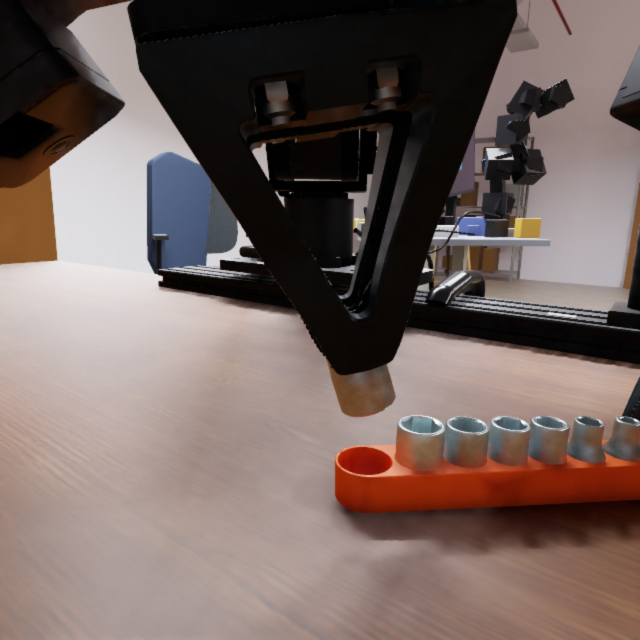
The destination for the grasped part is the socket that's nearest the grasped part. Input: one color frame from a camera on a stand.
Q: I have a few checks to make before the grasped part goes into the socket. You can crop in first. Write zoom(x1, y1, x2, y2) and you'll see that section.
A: zoom(260, 360, 460, 560)
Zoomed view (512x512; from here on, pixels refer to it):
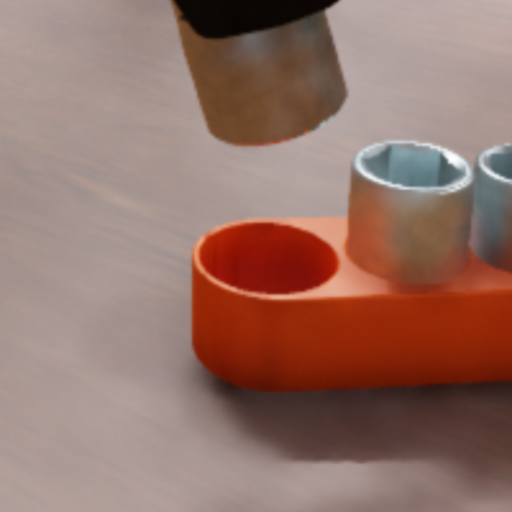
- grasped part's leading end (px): (277, 111)
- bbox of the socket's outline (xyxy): [200, 223, 337, 293]
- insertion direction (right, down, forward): [-0.01, 0.98, 0.22]
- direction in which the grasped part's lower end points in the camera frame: [0.29, 0.93, 0.24]
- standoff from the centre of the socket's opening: 19.3 mm
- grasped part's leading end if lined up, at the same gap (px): (274, 100)
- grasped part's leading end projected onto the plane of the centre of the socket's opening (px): (271, 270)
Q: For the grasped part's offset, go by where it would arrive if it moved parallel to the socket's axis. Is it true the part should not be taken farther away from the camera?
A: No
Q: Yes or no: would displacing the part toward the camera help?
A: No
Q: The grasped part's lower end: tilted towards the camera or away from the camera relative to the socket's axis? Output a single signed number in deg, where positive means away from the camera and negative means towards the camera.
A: +4.0
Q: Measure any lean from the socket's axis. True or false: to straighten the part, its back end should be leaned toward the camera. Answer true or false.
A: false
